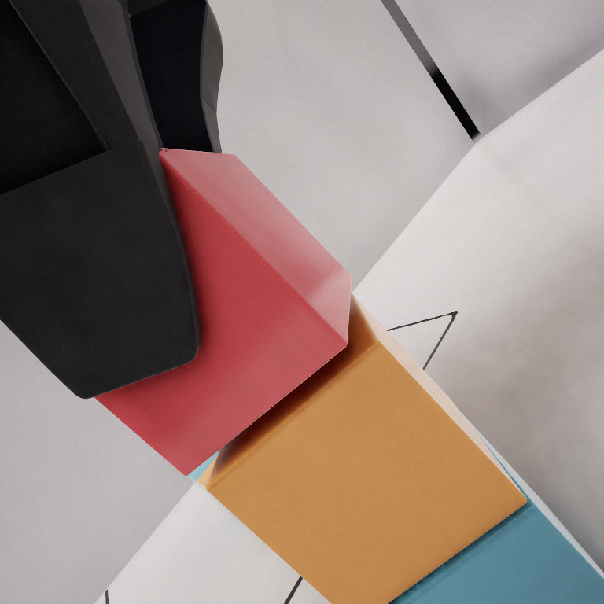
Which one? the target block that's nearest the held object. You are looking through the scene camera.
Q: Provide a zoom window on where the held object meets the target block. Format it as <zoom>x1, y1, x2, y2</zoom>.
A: <zoom>70, 250, 420, 600</zoom>
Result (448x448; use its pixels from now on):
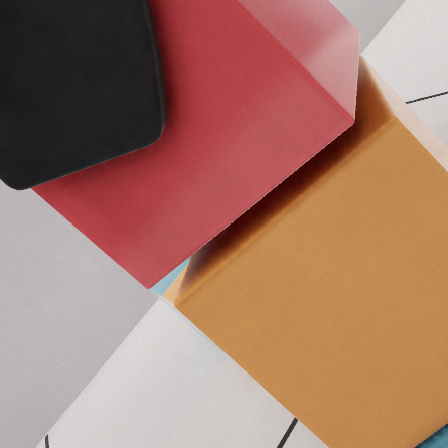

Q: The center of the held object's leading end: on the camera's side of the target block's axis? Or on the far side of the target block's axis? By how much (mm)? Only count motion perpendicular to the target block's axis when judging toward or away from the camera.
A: Camera's side, 0.2 mm

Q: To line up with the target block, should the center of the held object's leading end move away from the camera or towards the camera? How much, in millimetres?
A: Away, 0.2 mm

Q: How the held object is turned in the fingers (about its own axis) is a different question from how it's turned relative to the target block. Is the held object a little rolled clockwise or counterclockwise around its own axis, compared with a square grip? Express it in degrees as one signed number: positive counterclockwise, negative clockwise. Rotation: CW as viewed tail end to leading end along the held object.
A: -9

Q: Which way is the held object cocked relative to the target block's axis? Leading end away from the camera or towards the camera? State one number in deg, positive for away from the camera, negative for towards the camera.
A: -1

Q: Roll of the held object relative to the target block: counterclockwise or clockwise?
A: Clockwise

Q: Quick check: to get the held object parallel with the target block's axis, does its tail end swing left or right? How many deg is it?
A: Right, 1°
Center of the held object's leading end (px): [270, 145]
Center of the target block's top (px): [282, 156]
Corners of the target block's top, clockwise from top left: [217, 181], [360, 53], [395, 114], [168, 309]
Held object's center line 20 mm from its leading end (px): [182, 59]
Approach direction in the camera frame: [0.68, 0.72, 0.15]
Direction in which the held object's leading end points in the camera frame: [0.70, 0.70, 0.14]
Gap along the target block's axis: 2.9 mm
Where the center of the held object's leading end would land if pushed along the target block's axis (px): [282, 157]
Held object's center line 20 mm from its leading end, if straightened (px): [183, 58]
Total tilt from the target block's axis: 1°
